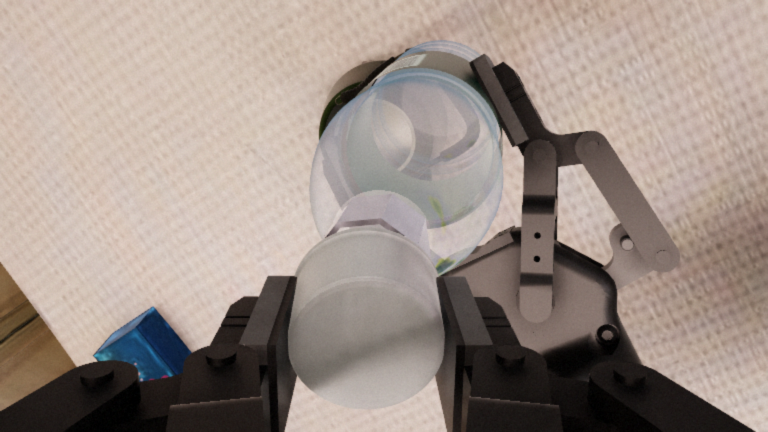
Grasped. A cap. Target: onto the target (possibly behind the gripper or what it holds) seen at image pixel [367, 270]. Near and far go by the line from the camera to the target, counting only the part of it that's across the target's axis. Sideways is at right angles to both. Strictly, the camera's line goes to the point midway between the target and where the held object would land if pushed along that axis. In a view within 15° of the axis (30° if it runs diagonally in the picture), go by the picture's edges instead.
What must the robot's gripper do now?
Swing the cap's back end 11 degrees left, pivoting on its leading end. Shift the cap 1.8 mm left and 3.1 mm to the near side. Then push it straight on.
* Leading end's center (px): (366, 293)
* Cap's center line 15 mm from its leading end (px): (366, 330)
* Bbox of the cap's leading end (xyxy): [292, 226, 440, 355]
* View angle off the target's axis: 28 degrees
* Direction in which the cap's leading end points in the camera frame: [-0.02, -0.41, 0.91]
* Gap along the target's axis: 4.8 mm
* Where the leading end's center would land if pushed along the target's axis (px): (370, 284)
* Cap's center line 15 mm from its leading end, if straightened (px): (353, 326)
